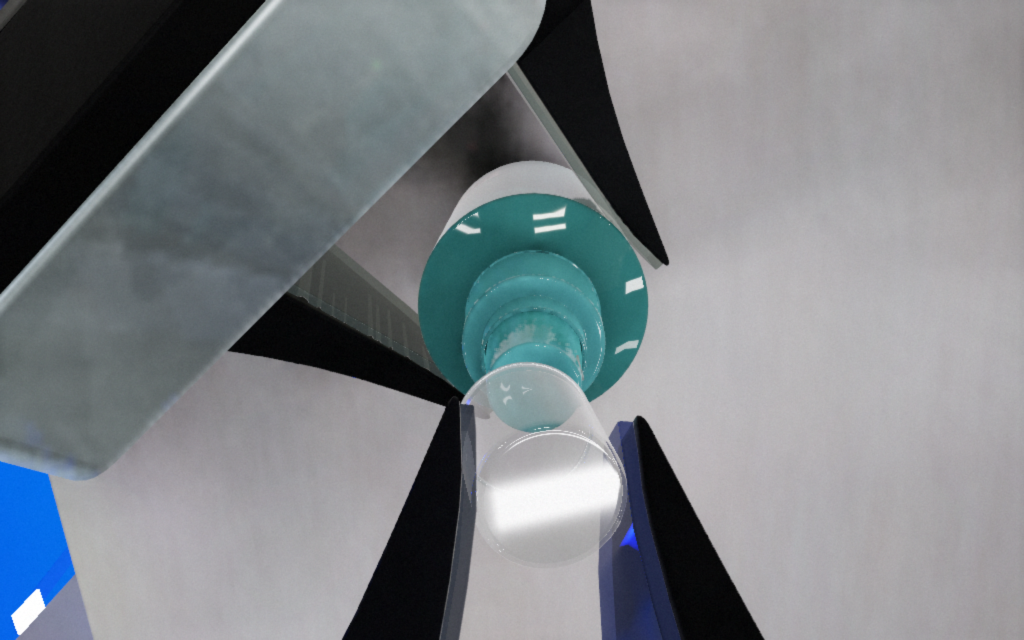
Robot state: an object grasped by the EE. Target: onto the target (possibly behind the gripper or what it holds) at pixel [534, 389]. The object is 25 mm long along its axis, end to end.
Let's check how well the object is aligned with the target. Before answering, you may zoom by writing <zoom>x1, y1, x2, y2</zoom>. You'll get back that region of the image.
<zoom>380, 280, 690, 590</zoom>
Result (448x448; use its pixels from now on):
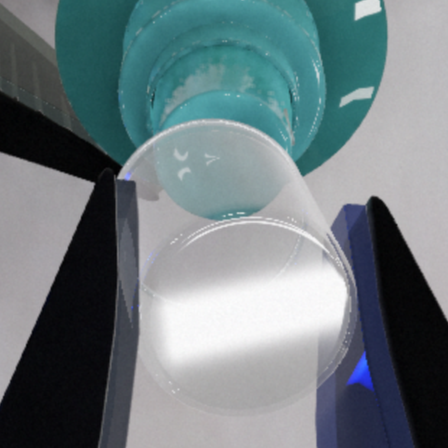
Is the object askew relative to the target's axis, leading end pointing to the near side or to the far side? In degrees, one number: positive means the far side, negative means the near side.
3
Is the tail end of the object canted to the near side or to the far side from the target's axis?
near side
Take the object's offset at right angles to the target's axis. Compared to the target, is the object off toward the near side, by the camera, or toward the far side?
Toward the far side, 4.6 mm.
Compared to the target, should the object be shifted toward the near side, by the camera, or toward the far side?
Toward the near side, 4.6 mm.
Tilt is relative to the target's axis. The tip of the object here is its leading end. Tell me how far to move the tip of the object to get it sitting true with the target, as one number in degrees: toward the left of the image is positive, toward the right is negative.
-8°
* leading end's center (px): (208, 215)
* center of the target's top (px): (222, 158)
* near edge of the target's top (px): (224, 91)
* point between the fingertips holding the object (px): (233, 214)
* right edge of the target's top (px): (293, 160)
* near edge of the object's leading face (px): (210, 118)
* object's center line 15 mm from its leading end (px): (229, 270)
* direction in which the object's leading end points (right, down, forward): [-0.11, -0.22, 0.97]
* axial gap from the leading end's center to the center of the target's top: 4.4 mm
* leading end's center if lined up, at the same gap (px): (222, 173)
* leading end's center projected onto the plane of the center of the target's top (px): (209, 199)
